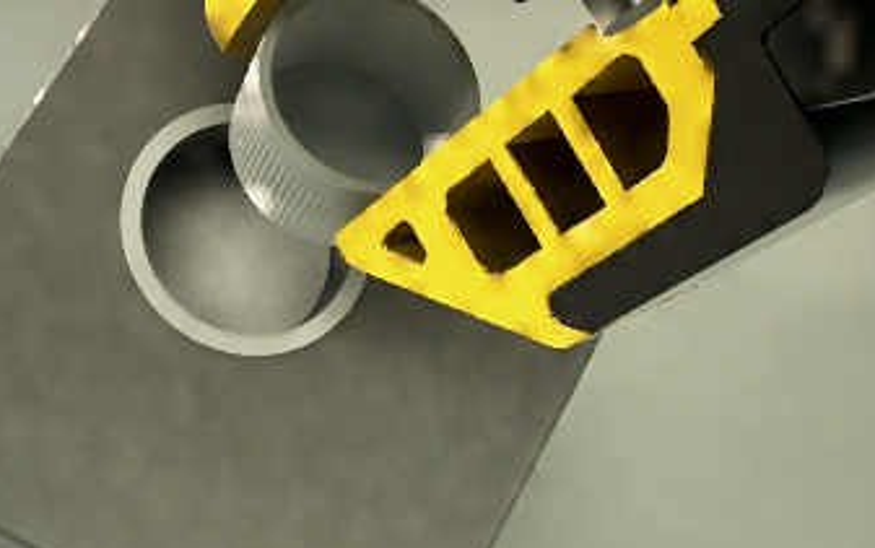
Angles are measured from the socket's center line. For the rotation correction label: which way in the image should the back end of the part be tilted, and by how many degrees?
Right, 3°
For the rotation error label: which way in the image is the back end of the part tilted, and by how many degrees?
Left, 3°
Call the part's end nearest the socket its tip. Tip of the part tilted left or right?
Right
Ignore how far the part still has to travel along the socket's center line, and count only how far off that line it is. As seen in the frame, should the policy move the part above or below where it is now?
Below
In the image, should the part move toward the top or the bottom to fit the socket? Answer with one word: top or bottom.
bottom
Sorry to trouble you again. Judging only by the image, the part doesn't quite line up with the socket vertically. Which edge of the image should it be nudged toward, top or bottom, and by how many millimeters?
Bottom, 8 mm
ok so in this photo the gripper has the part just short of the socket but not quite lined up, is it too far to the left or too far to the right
too far to the right
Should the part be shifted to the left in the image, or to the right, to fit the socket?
It should be shifted to the left.
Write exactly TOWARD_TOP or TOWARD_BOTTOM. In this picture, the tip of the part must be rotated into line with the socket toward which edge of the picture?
TOWARD_TOP
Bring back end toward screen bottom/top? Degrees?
Toward screen bottom, 8°
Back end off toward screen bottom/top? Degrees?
Toward screen top, 8°
